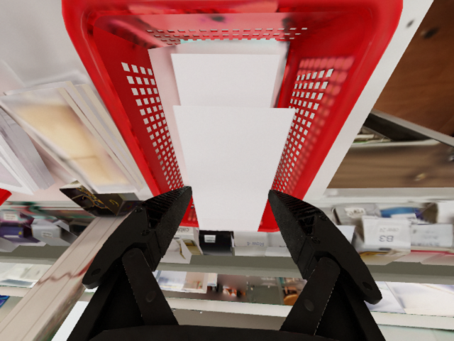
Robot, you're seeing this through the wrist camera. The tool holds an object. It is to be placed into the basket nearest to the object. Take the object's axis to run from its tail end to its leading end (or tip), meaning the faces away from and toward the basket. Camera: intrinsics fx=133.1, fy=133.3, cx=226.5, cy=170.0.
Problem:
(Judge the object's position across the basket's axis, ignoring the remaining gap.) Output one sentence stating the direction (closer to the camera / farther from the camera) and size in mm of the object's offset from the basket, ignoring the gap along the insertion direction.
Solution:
The object is 24.3 mm farther from the camera.

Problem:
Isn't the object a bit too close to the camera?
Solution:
No

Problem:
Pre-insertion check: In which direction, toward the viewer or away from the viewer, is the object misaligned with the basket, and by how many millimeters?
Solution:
Away from the viewer, 24.3 mm

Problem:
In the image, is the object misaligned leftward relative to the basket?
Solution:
No

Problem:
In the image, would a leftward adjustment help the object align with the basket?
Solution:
Yes
